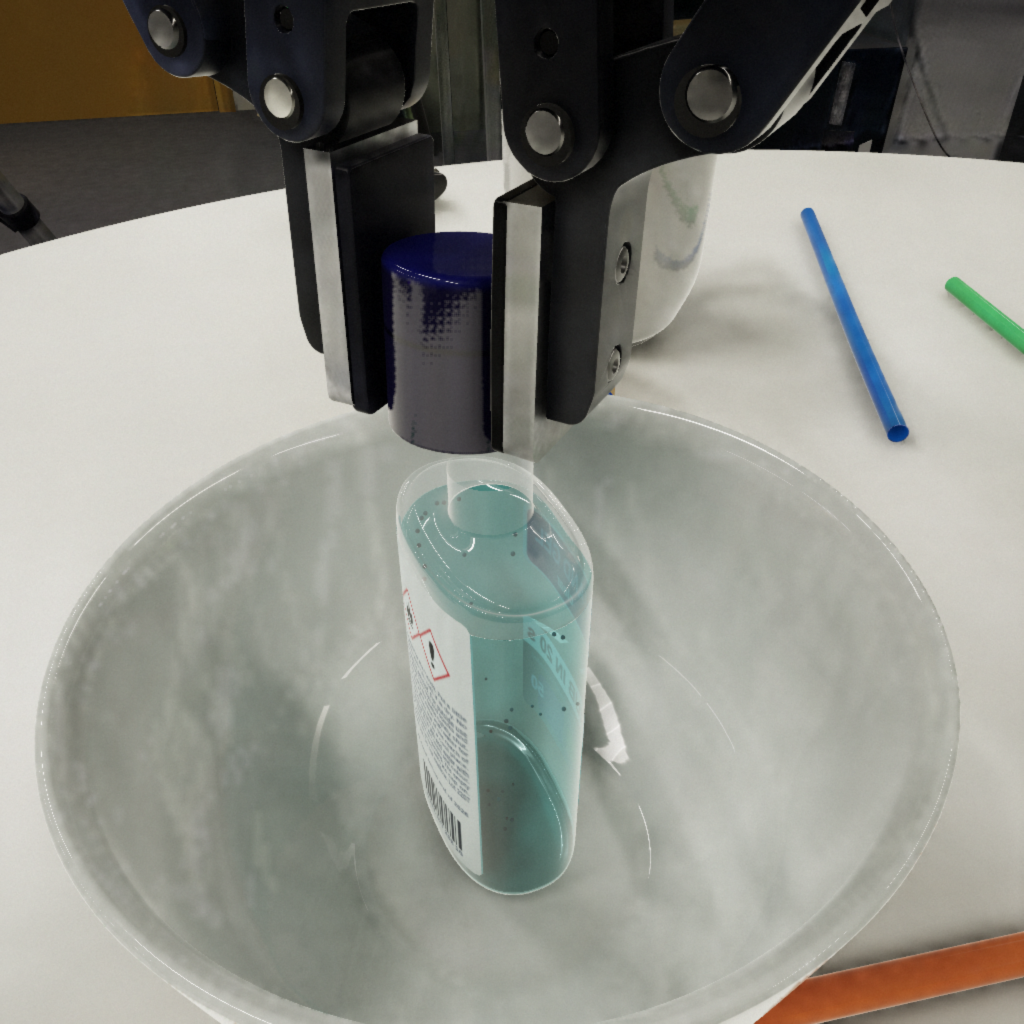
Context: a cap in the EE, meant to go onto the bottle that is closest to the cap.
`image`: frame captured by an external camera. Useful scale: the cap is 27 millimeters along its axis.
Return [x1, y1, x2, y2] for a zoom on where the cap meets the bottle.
[140, 10, 750, 620]
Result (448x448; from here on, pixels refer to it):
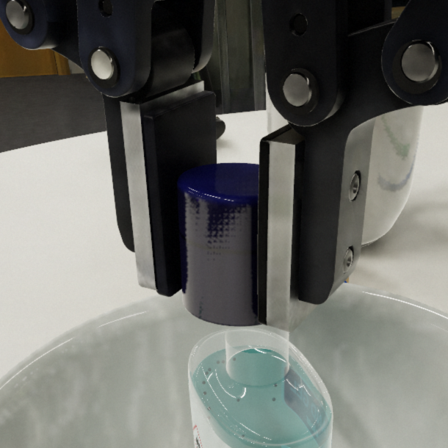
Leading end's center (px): (238, 301)
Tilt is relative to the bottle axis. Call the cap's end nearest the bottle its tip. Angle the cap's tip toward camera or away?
away
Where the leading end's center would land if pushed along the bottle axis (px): (242, 383)
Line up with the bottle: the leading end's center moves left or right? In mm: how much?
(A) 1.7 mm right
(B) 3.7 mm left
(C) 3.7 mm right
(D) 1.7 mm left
C
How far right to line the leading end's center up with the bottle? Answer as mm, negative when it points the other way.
+3.7
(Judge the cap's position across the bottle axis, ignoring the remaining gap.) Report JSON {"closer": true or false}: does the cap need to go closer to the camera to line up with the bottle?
{"closer": false}
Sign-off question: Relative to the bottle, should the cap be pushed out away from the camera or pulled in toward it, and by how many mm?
Out away from the camera, 6.4 mm
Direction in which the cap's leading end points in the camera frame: [-0.04, 0.85, 0.52]
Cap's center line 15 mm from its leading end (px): (239, 234)
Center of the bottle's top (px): (256, 366)
